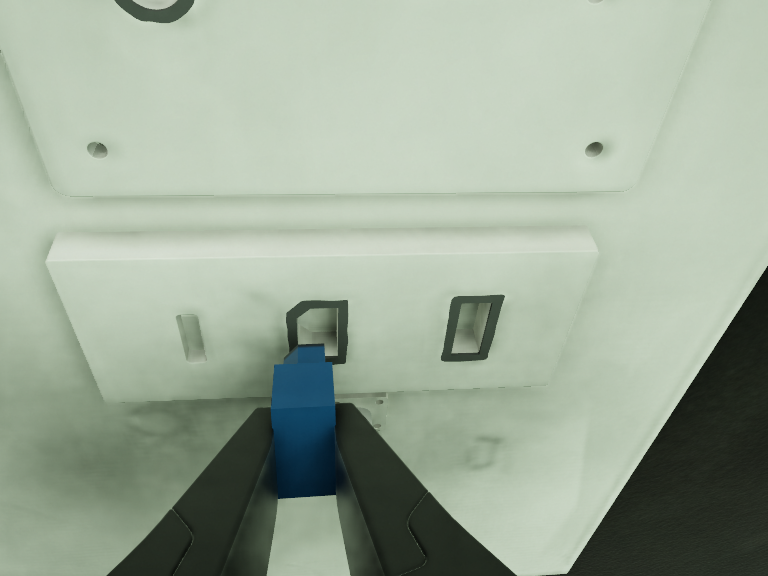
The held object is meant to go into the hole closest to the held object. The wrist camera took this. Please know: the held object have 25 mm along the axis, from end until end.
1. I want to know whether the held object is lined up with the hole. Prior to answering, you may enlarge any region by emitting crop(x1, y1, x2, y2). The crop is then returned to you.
crop(150, 250, 440, 540)
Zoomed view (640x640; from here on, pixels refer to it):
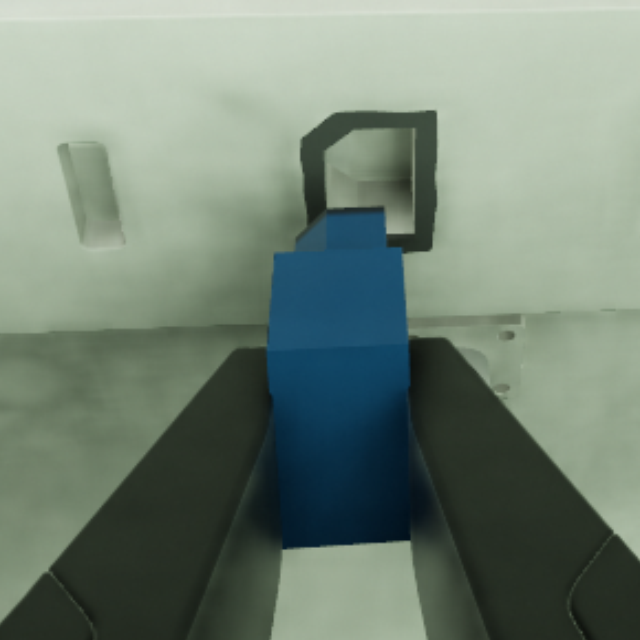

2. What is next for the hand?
Swing the held object's rear end 20 degrees away from the camera, pivoting on its leading end. Shift the held object 3.0 mm right. Then guide it straight in.

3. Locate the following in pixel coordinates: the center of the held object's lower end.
(342, 283)

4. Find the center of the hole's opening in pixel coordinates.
(370, 186)

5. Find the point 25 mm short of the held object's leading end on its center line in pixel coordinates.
(342, 446)

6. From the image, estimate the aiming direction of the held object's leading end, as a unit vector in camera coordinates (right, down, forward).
[-0.11, -0.43, 0.90]

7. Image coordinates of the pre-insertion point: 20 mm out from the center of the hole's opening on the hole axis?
(374, 343)

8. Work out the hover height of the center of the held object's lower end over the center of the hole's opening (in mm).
12.9 mm

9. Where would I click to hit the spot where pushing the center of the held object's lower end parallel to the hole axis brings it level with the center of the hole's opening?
(342, 185)

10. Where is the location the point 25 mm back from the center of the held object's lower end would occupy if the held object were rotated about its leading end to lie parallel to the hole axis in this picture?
(344, 513)

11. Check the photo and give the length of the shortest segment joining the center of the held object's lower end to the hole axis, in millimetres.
3.0 mm

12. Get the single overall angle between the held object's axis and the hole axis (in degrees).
20 degrees
